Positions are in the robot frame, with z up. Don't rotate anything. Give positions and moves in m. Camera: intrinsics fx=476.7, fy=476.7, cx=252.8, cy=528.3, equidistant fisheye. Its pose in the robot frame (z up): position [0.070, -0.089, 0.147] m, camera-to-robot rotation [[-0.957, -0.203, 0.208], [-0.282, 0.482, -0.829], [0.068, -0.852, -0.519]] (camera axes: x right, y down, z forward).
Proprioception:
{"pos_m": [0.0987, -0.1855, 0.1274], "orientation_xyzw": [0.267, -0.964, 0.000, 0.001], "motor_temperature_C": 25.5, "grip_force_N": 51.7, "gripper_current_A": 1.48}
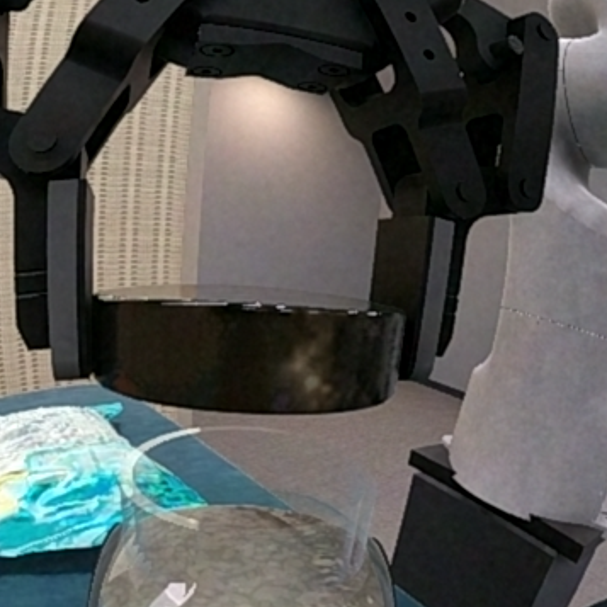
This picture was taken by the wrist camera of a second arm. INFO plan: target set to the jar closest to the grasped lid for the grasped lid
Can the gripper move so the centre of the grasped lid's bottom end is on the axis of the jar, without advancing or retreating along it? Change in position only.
[-0.0028, 0.0008, 0.0000]
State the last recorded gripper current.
1.48 A
